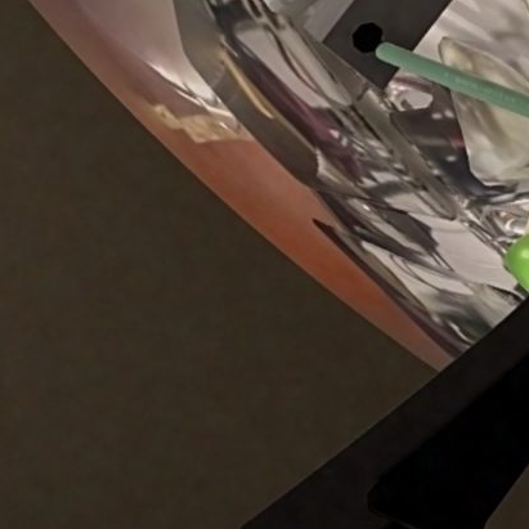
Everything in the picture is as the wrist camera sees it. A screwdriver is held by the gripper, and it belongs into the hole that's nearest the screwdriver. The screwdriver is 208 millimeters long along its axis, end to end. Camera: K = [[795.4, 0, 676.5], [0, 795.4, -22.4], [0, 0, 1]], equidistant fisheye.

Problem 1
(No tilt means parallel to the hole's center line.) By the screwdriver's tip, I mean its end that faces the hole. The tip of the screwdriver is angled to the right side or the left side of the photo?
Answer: It is angled to the left side.
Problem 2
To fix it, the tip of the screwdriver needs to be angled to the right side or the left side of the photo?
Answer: It needs to be angled to the right side.
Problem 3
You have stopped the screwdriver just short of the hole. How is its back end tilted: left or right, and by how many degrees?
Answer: Right, 6°
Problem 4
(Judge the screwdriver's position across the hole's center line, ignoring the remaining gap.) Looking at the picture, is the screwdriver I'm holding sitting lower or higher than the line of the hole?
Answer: lower
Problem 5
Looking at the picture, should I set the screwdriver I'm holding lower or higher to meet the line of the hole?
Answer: higher
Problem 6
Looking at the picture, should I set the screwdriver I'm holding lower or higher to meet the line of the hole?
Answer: higher
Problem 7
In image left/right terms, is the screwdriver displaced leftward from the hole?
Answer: No
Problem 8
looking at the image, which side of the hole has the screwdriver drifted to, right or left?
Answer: right
